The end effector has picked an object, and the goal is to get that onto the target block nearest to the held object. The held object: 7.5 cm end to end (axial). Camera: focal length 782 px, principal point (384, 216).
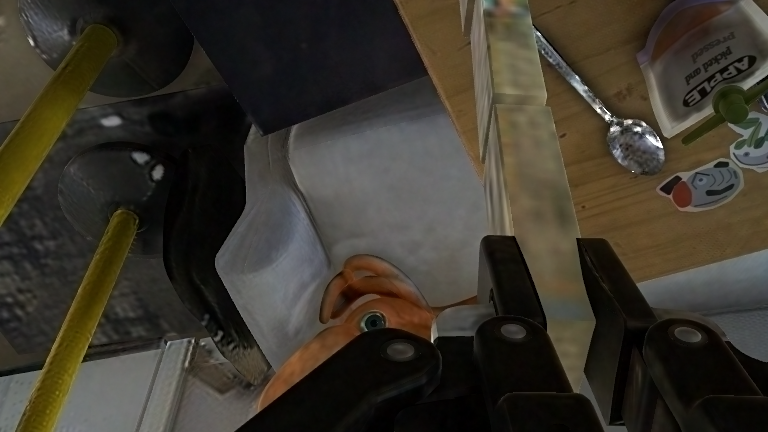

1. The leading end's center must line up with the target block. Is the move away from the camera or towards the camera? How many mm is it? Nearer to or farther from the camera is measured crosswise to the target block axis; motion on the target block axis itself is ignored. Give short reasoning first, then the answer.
Leading end at (515, 143), target block at (512, 131)
Gap along the axis ≈ 8.0 mm
Pushed straight on, it lands at (512, 126)
Its miss has a component of 5.0 px towards the camera
Scale that way ≈ 2.91 px/mm
Offset = 5.0 / 2.91 = 1.7 mm
Final answer: away, 1.7 mm
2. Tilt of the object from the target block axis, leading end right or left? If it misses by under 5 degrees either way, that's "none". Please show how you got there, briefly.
Leading end at (515, 143)
50 mm back along its center line: (535, 272)
If it were straight, that would be at (535, 276)
The difference has a component of 1.0 px right
At about 4.55 px/mm, that's 1.0 / 4.55 = 0.2 mm
Its tail end leans asin(0.2 / 50) = 0° that way
Final answer: none
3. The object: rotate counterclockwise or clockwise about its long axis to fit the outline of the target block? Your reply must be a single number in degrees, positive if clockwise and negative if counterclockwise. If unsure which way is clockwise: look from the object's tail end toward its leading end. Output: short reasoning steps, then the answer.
Across its leading end, its midline runs from (487, 142) to (543, 144)
Matched to the target block, that would run from (487, 141) to (542, 145)
So it's rolled about 1° counterclockwise
Final answer: 1
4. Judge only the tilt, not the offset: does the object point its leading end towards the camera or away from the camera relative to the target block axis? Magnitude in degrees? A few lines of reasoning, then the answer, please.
Leading end at (515, 143)
50 mm back along its center line: (535, 272)
If it were straight, that would be at (535, 276)
The difference has a component of 3.9 px towards the camera
At about 3.11 px/mm, that's 3.9 / 3.11 = 1.3 mm
Its tail end leans asin(1.3 / 50) = 1° that way, so its leading end points away from the camera
Final answer: away, 1 degree
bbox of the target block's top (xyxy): [480, 91, 548, 168]
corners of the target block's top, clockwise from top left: (492, 91), (548, 95), (532, 168), (480, 165)
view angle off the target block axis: 36 degrees
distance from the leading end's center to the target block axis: 1.7 mm
